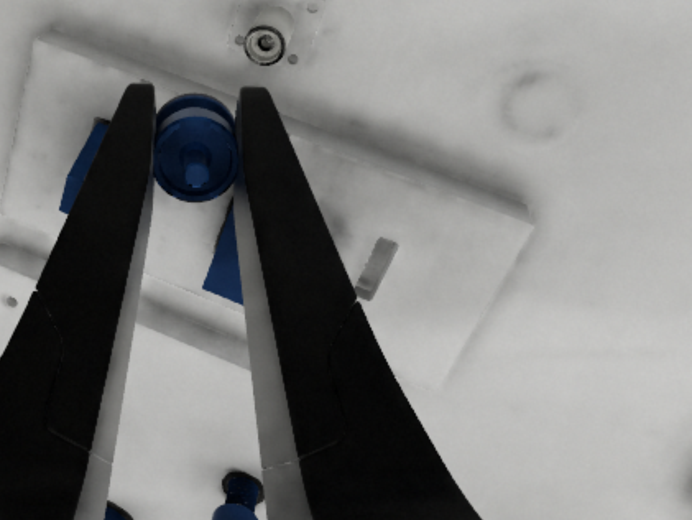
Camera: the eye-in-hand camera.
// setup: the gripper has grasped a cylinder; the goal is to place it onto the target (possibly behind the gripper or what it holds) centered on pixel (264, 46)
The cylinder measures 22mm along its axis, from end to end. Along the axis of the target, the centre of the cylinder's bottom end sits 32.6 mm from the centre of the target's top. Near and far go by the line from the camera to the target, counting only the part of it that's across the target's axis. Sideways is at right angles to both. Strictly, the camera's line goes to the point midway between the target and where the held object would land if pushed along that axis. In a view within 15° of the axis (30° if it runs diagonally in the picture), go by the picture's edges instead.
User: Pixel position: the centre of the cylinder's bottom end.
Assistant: (194, 134)
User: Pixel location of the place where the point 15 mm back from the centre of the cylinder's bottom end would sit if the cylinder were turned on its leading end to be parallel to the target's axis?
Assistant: (170, 176)
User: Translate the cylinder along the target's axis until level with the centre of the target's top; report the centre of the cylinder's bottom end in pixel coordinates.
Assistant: (231, 69)
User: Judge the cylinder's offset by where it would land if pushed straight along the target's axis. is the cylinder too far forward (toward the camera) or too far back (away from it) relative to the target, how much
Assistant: too far back, 8 mm
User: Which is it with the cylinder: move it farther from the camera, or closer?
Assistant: Move it closer to the camera, 8 mm.
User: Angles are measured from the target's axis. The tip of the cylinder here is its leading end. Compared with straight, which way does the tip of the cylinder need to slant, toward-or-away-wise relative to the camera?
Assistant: Toward the camera
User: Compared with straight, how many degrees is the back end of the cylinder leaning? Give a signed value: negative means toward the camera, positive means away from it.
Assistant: -15°
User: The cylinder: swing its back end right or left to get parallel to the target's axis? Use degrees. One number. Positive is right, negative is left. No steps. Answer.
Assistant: -8
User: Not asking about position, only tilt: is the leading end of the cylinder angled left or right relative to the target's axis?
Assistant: Left
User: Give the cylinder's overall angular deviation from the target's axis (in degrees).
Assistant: 18
